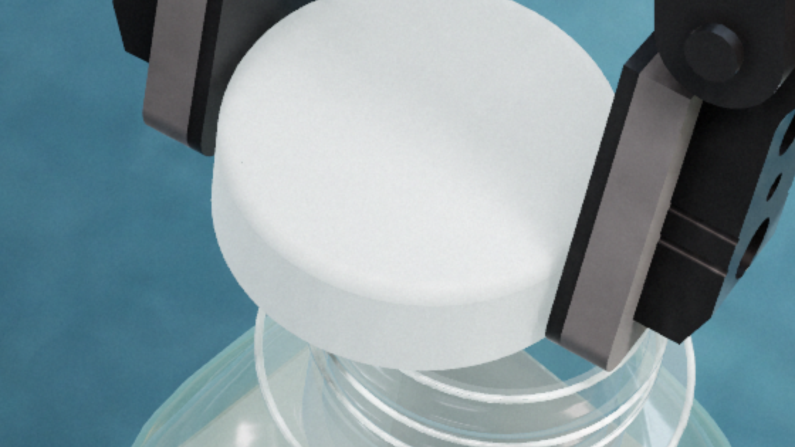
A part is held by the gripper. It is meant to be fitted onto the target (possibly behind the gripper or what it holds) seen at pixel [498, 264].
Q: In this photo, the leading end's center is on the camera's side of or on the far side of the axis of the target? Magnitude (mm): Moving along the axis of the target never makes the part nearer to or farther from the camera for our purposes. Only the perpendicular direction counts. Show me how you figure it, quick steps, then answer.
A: Leading end at [416, 203], target at [498, 264]
Gap along the axis ≈ 1.7 mm
Pushed straight on, it lands at [414, 214]
Its miss has a component of 32.9 px away from the camera
Scale that way ≈ 8.05 px/mm
Offset = 32.9 / 8.05 = 4.1 mm
=> far side, 4.1 mm
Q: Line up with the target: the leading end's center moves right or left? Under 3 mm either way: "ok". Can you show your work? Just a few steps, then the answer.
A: Leading end at [416, 203], target at [498, 264]
Gap along the axis ≈ 1.7 mm
Pushed straight on, it lands at [414, 214]
Its miss has a component of 92.3 px left
Scale that way ≈ 10.38 px/mm
Offset = 92.3 / 10.38 = 8.9 mm
=> right
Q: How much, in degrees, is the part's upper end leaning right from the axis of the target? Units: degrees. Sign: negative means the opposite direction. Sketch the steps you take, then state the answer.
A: Leading end at [416, 203]
10 mm back along its center line: [424, 139]
If it were straight, that would be at [429, 136]
The difference has a component of 3.6 px left
At about 10.67 px/mm, that's 3.6 / 10.67 = 0.3 mm
Its upper end leans asin(0.3 / 10) = 2° that way, so its leading end points right
=> -2
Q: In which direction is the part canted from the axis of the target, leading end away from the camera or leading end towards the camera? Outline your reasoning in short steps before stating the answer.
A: If it were straight, the part would be seen about 40° from end-on
It's seen about 37° from end-on
Its upper end leans 40 - 37 = 3° towards the camera, so its leading end points away from the camera
=> away
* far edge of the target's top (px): [522, 139]
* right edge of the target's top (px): [663, 297]
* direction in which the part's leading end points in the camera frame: [-0.18, 0.65, 0.74]
